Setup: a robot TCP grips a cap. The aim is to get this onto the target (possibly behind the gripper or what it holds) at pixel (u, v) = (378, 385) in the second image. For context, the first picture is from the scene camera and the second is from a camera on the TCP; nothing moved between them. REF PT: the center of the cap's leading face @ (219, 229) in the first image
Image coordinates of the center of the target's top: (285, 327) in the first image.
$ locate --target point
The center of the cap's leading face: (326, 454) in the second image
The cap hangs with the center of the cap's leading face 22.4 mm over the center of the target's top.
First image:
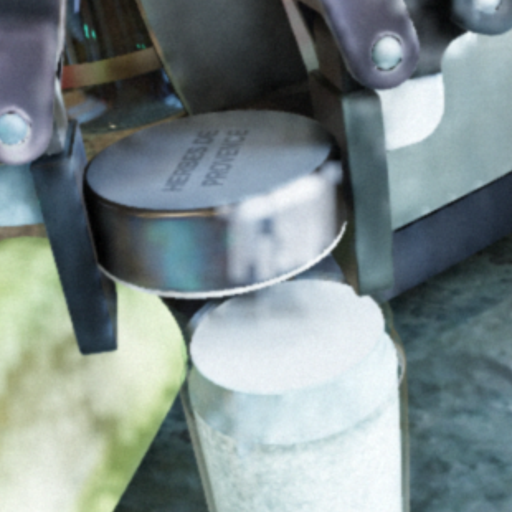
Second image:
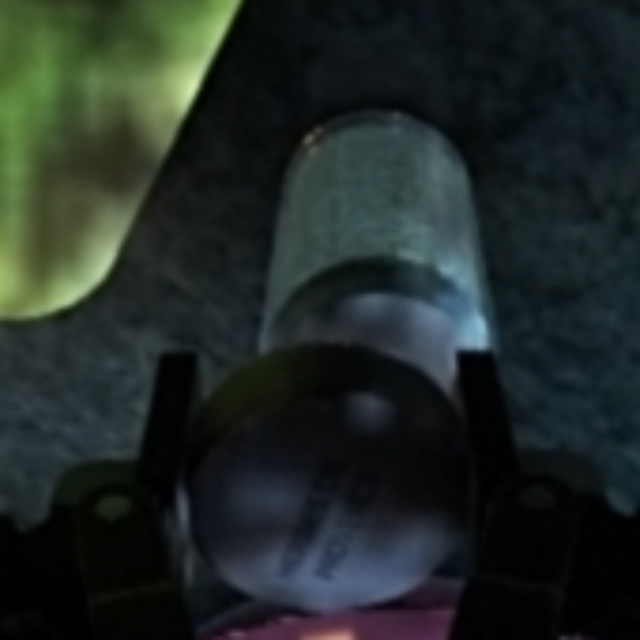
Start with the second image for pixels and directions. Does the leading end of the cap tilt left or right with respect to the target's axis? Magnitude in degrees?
left, 3°

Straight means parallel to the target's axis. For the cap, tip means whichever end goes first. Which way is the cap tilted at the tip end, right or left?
Left

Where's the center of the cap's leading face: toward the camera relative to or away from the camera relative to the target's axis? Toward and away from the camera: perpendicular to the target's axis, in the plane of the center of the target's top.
toward

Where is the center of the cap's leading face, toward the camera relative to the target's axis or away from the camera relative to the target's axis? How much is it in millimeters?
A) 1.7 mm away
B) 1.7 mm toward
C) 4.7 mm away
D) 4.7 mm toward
B

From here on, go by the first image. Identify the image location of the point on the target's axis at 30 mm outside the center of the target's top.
(261, 183)

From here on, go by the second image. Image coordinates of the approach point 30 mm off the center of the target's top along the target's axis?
(379, 494)

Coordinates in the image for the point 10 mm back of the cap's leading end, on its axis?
(327, 494)

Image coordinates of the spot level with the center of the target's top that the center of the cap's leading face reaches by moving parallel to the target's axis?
(330, 376)

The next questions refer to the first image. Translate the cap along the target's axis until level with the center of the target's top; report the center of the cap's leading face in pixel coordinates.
(239, 331)
